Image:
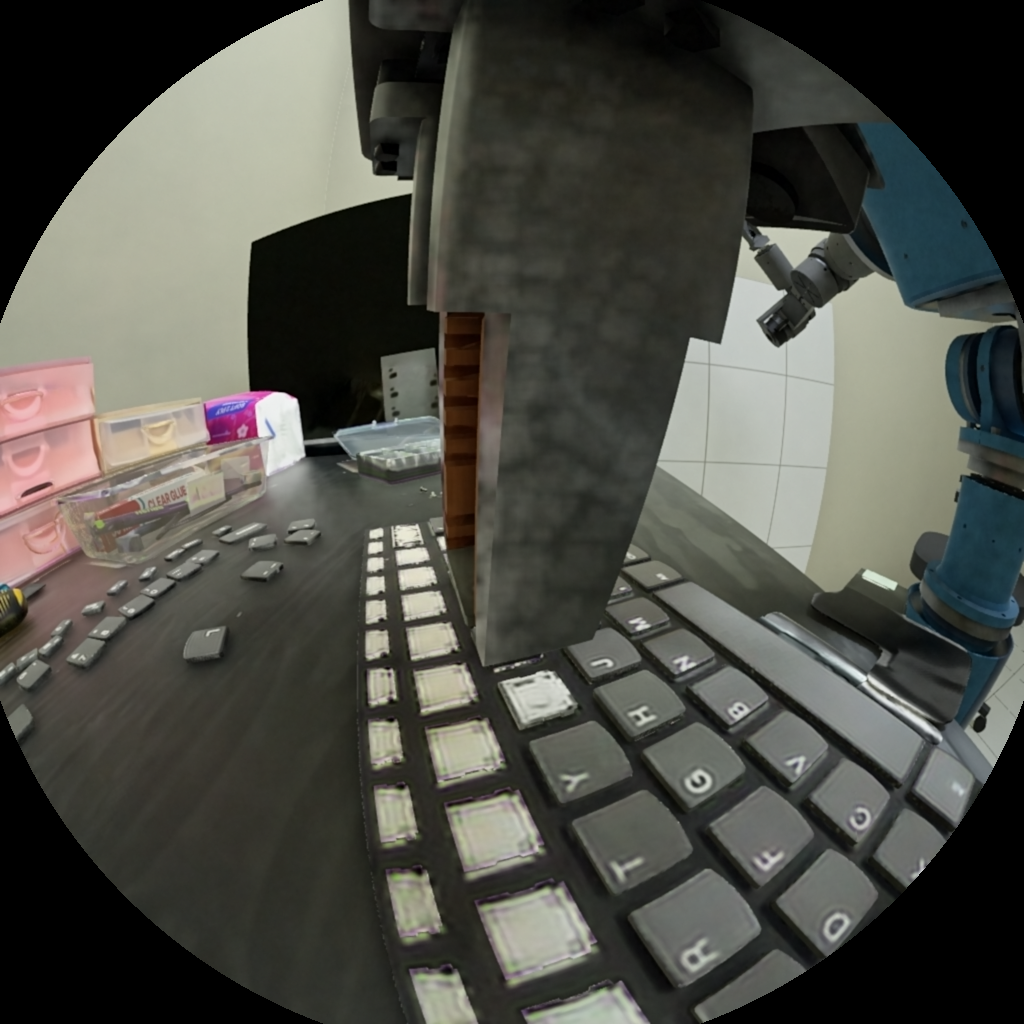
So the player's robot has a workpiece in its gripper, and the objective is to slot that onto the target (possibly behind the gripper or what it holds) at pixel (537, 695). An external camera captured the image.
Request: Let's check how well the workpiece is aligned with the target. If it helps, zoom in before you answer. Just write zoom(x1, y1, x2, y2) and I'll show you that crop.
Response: zoom(270, 480, 690, 900)
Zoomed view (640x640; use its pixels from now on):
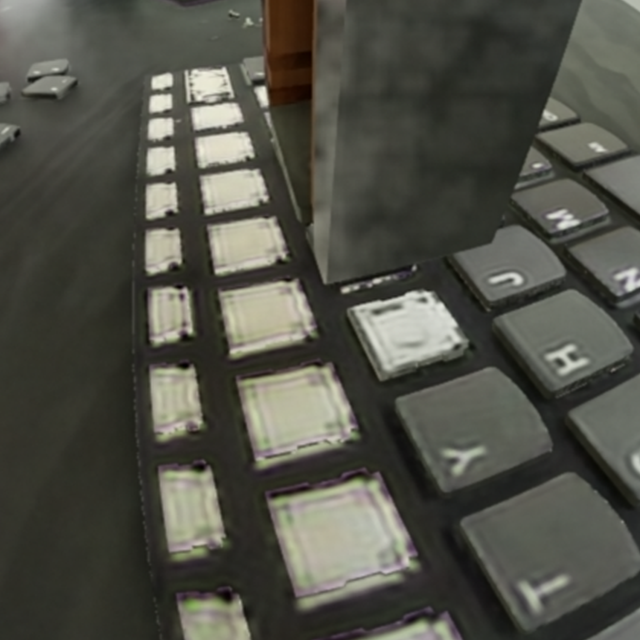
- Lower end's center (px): (357, 152)
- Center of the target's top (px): (407, 328)
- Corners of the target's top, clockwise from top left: (346, 308), (430, 286), (472, 346), (379, 375)
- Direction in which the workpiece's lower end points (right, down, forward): [-0.05, 0.84, 0.54]
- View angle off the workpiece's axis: 47°
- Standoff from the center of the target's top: 33 mm
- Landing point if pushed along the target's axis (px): (367, 368)
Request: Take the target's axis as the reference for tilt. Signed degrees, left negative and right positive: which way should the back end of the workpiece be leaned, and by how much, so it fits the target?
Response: -4°
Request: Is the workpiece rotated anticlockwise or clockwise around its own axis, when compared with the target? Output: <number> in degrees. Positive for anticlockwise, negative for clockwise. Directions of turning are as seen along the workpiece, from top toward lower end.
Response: -1
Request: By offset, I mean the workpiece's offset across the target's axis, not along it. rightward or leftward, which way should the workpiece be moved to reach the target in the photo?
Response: rightward
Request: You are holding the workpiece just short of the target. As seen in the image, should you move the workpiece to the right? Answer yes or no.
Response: Yes
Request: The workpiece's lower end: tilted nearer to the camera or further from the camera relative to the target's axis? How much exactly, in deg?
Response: Further, 14°
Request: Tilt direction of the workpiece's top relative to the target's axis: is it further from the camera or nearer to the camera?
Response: Nearer
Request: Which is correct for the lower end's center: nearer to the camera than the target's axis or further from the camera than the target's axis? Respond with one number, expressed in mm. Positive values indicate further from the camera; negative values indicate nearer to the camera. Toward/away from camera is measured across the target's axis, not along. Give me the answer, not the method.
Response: -8
